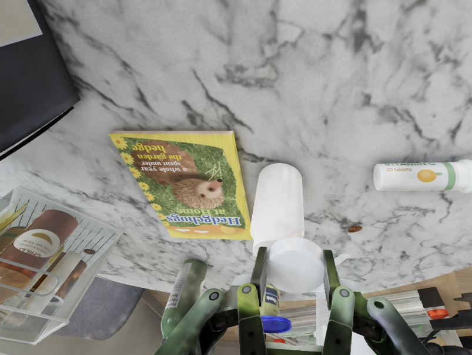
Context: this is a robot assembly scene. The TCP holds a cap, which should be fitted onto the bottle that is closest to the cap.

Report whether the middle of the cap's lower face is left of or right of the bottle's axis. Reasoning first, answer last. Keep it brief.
Leading end at [295, 259], bottle at [275, 252]
Gap along the axis ≈ 9.5 mm
Pushed straight on, it lands at [295, 248]
Its miss has a component of 19.3 px right
Scale that way ≈ 1.16 px/mm
Offset = 19.3 / 1.16 = 16.6 mm
Final answer: Right

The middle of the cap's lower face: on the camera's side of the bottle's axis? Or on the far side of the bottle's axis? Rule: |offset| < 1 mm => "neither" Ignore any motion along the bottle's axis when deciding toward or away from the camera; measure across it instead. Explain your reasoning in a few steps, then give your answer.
Leading end at [295, 259], bottle at [275, 252]
Gap along the axis ≈ 9.5 mm
Pushed straight on, it lands at [295, 248]
Its miss has a component of 5.1 px towards the camera
Scale that way ≈ 0.59 px/mm
Offset = 5.1 / 0.59 = 8.6 mm
Final answer: Camera's side

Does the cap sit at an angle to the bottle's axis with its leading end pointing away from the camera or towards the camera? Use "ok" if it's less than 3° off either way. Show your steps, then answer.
Leading end at [295, 259]
10 mm back along its center line: [295, 269]
If it were straight, that would be at [295, 272]
The difference has a component of 1.7 px towards the camera
At about 0.58 px/mm, that's 1.7 / 0.58 = 2.9 mm
Its tail end leans asin(2.9 / 10) = 17° that way, so its leading end points away from the camera
Final answer: Away

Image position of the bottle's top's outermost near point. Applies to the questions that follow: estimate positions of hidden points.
[275, 240]

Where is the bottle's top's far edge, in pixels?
[276, 264]

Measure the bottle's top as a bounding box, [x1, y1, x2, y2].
[252, 240, 299, 264]

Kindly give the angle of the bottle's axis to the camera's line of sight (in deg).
62

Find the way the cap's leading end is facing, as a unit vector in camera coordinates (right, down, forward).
[0.08, -0.41, 0.91]
